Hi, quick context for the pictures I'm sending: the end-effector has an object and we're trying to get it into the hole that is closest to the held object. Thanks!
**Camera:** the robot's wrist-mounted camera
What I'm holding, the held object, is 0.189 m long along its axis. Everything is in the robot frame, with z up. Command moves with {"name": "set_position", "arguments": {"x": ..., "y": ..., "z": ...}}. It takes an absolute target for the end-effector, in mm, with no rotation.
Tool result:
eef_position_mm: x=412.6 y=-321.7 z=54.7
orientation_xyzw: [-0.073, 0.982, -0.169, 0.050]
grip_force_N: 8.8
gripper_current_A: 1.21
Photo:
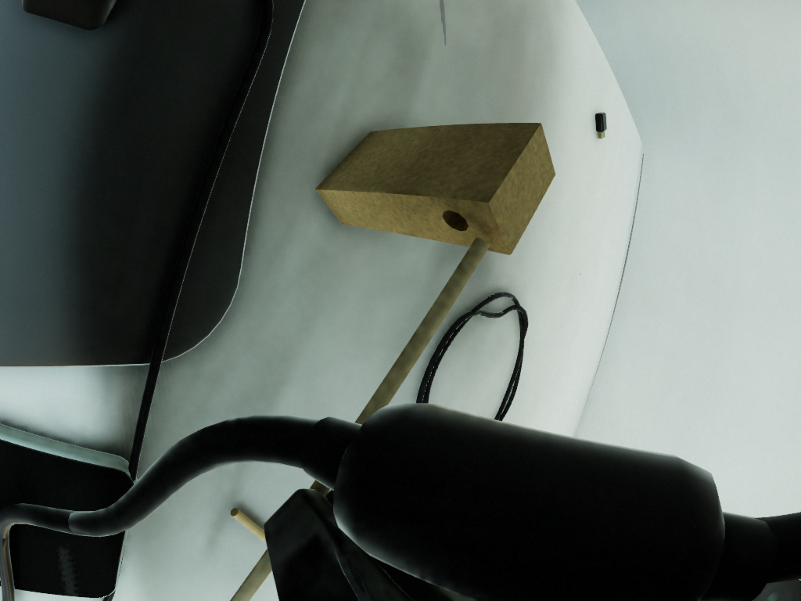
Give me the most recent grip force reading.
8.8 N
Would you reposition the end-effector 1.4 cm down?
{"name": "set_position", "arguments": {"x": 412.6, "y": -321.7, "z": 40.7}}
